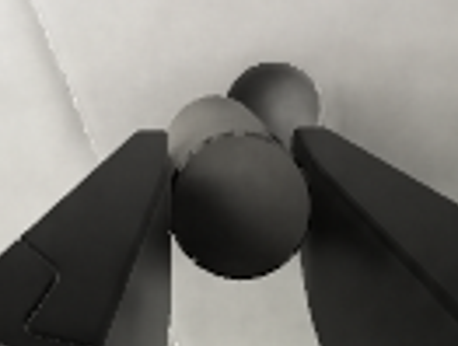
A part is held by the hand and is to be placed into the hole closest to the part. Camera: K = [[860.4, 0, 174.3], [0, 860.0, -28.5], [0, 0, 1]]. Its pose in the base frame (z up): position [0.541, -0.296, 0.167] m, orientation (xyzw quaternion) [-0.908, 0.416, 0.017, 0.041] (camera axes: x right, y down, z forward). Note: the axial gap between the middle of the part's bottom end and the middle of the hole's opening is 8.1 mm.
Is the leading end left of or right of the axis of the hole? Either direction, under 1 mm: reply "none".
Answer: left
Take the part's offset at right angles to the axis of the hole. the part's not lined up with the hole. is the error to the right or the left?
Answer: to the left
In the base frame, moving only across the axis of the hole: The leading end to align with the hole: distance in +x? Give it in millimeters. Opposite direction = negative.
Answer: 10.3
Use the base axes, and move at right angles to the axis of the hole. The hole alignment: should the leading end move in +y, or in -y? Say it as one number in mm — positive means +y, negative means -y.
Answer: -4.8
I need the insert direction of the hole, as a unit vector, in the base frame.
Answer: [0.00, 0.00, -1.00]
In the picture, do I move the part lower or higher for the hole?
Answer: Move it higher in the picture.
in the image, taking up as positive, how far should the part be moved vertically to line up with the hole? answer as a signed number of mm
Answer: +4.6 mm
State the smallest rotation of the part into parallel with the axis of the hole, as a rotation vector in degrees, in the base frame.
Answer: [-3, -3, 0]
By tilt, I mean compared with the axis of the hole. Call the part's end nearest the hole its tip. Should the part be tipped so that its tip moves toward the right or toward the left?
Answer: Its tip should move toward the right.
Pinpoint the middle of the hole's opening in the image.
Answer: (274, 111)
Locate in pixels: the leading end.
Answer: (214, 144)
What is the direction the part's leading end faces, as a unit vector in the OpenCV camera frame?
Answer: [-0.01, 0.06, 1.00]
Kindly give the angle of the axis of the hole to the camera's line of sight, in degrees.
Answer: 6°
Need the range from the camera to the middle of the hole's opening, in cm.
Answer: 15.4 cm
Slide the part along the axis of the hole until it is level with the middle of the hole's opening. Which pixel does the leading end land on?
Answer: (215, 137)
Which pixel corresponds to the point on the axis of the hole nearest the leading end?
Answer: (277, 116)
